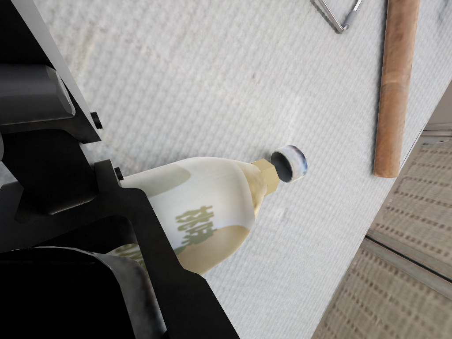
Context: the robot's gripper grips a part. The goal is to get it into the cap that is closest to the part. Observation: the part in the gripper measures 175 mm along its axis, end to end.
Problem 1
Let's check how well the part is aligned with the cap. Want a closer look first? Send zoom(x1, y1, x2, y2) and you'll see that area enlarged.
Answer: zoom(110, 0, 370, 260)
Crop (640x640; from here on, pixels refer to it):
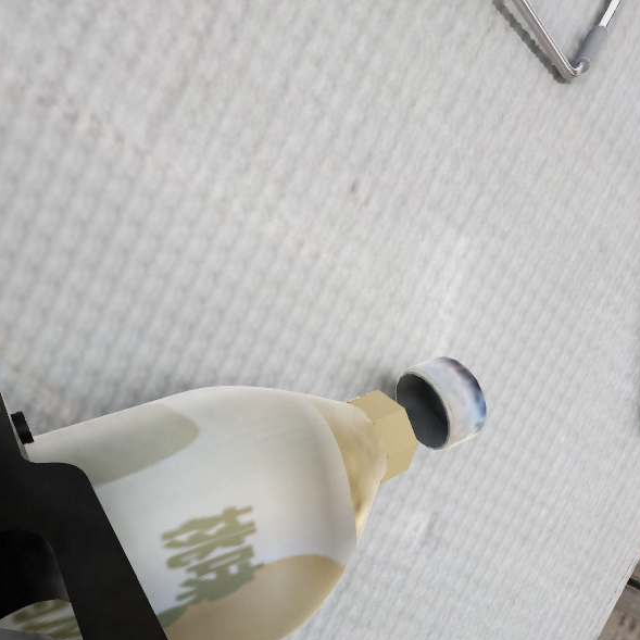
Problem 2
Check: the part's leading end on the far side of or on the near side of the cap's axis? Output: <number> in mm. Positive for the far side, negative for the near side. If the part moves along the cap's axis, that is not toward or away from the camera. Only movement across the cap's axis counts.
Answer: -15.8
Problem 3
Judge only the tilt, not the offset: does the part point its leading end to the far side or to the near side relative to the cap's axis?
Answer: far side
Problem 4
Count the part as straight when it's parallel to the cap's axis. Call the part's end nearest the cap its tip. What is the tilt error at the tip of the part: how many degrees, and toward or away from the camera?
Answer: 15° away from the camera
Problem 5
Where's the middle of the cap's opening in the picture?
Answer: (420, 411)
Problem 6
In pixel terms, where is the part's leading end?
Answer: (382, 431)
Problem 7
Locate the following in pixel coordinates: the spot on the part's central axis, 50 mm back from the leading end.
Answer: (256, 489)
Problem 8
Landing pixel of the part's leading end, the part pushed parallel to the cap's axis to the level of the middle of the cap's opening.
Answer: (443, 405)
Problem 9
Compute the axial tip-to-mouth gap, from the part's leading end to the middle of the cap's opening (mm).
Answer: 25.7 mm
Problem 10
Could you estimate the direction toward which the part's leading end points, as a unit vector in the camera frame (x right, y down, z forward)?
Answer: [0.83, -0.31, 0.45]
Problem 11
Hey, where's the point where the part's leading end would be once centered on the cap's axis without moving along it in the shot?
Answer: (364, 435)
